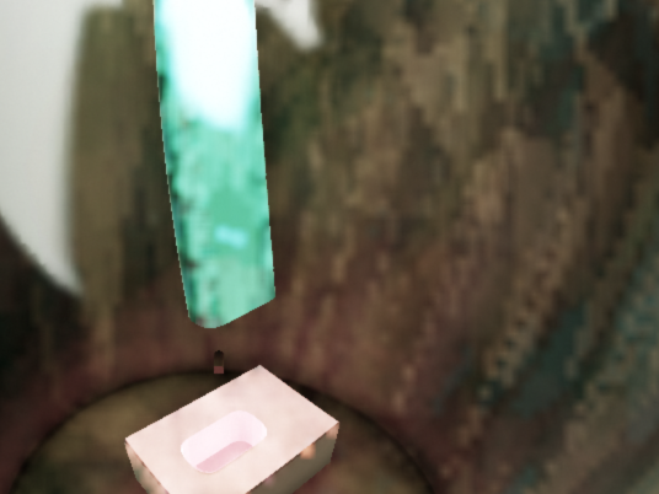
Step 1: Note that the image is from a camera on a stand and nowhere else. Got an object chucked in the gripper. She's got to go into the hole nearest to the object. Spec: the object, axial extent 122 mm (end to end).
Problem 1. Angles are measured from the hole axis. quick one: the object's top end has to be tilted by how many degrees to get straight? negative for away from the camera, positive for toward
+4°
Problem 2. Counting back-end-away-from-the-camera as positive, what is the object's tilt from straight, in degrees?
4 degrees
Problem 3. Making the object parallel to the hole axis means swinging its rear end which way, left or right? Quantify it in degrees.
7° right
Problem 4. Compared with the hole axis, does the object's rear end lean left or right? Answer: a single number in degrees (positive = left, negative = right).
7
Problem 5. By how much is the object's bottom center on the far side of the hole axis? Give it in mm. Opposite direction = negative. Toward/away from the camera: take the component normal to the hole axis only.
5.3
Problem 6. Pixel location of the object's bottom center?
x=233, y=305
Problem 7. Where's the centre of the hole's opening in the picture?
x=224, y=440
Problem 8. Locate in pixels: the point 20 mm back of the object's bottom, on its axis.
x=221, y=187
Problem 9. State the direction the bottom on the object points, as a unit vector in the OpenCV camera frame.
[0.02, 0.88, 0.48]
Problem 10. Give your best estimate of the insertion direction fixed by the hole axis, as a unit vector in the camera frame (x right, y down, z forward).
[-0.11, 0.85, 0.52]
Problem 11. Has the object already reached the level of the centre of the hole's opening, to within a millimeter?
No
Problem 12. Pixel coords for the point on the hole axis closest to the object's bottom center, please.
x=222, y=323
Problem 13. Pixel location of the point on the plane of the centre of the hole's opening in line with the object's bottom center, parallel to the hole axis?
x=232, y=420
